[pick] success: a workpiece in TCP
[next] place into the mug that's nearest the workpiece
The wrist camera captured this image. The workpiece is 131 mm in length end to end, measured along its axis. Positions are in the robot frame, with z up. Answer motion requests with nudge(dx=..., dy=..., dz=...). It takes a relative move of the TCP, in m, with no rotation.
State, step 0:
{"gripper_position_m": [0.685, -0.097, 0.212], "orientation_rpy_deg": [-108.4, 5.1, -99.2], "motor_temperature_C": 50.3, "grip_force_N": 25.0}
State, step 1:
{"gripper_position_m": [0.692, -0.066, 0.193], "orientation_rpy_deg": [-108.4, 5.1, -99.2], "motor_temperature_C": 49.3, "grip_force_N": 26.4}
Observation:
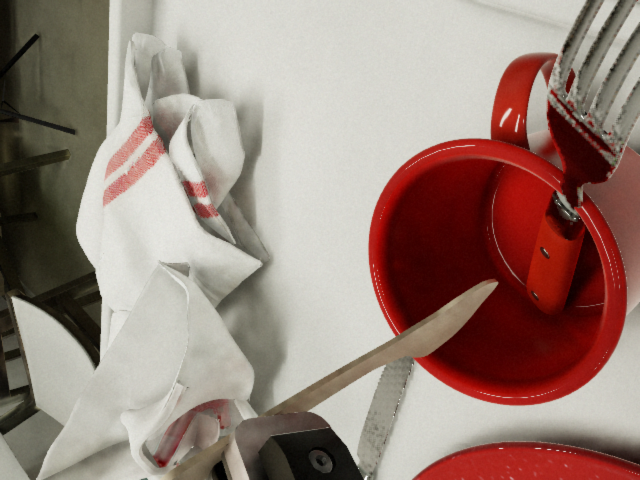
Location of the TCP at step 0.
[0.685, -0.097, 0.212]

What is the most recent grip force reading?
26.4 N

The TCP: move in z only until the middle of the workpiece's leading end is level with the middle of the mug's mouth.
nudge(dx=0.000, dy=0.000, dz=-0.003)
